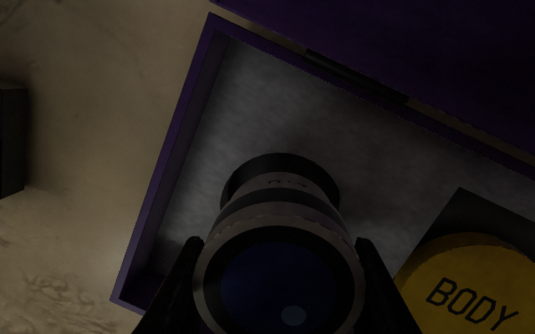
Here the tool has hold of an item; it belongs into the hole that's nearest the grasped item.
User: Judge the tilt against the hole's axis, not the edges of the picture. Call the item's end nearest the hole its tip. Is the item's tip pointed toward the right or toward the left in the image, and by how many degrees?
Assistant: Toward the left, 4°
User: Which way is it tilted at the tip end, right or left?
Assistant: left
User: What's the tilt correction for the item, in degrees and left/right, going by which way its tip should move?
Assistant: 4° right
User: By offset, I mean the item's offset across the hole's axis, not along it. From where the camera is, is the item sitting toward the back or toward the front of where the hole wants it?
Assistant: back
